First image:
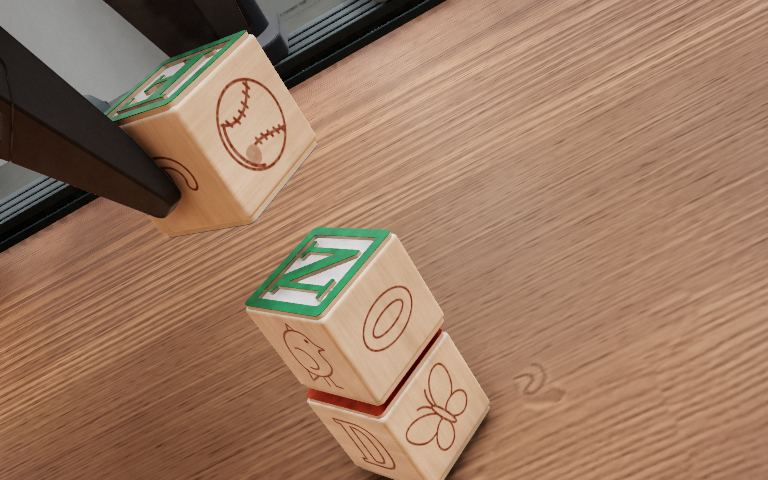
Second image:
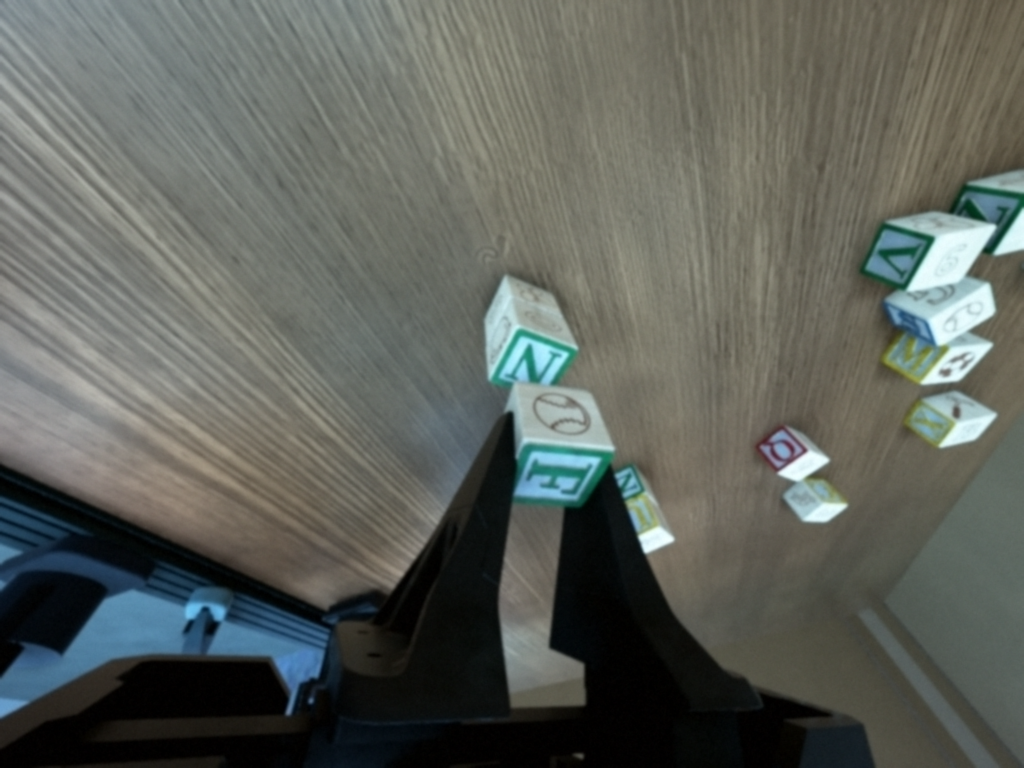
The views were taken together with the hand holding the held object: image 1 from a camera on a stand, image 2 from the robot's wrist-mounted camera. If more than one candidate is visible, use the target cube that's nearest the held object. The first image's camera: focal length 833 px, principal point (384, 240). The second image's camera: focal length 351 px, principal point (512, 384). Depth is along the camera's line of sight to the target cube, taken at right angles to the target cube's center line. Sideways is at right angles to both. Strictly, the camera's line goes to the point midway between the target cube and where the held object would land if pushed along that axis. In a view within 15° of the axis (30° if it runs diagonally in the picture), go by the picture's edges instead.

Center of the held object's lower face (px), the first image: (243, 190)
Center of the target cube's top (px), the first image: (316, 267)
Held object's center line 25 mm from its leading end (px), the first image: (178, 98)
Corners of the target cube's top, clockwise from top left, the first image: (314, 226), (392, 229), (317, 317), (242, 305)
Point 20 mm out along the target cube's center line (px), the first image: (271, 202)
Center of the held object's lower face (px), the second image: (541, 414)
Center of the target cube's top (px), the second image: (533, 366)
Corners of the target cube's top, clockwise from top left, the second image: (517, 327), (579, 350), (546, 399), (489, 382)
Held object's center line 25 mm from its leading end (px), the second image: (553, 467)
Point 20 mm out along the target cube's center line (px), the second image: (541, 396)
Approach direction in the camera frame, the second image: [-0.11, -0.61, 0.78]
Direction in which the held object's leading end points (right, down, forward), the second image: [-0.10, -0.62, 0.78]
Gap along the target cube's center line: 2.5 cm
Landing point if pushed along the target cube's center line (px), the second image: (531, 375)
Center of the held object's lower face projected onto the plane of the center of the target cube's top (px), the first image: (299, 271)
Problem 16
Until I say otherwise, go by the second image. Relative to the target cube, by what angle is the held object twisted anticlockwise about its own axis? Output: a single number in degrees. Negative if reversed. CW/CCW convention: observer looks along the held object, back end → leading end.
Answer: 11
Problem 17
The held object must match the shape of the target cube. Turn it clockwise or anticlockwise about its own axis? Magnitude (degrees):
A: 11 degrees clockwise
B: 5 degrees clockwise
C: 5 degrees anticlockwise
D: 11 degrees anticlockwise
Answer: A
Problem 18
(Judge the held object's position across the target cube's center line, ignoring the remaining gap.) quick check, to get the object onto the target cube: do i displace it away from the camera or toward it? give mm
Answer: toward the camera, 5 mm
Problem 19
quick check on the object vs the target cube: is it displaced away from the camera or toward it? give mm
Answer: away from the camera, 5 mm
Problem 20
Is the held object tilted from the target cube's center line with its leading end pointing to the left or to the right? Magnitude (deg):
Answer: Right, 1 degree
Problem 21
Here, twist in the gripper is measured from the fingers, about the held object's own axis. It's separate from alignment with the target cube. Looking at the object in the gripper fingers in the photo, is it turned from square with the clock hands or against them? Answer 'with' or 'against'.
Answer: against
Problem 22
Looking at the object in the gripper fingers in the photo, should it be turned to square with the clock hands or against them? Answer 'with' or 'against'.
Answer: with
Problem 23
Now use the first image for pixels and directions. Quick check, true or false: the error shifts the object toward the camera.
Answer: False
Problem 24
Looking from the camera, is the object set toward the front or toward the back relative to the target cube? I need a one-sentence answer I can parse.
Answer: It is set toward the back.
